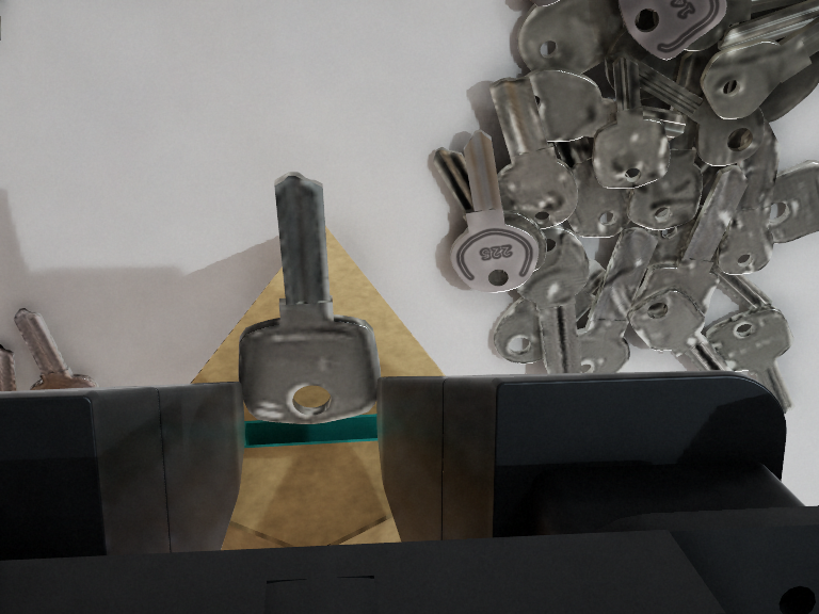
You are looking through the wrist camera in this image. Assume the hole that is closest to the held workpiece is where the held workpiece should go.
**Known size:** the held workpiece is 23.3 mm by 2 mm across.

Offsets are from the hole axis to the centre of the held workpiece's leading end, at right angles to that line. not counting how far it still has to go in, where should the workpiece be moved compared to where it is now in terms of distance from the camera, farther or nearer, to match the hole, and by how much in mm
farther, 14 mm
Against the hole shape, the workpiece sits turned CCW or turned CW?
CCW
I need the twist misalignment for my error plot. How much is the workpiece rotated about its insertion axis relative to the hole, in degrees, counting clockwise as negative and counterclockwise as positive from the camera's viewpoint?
2°
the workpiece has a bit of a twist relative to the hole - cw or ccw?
ccw
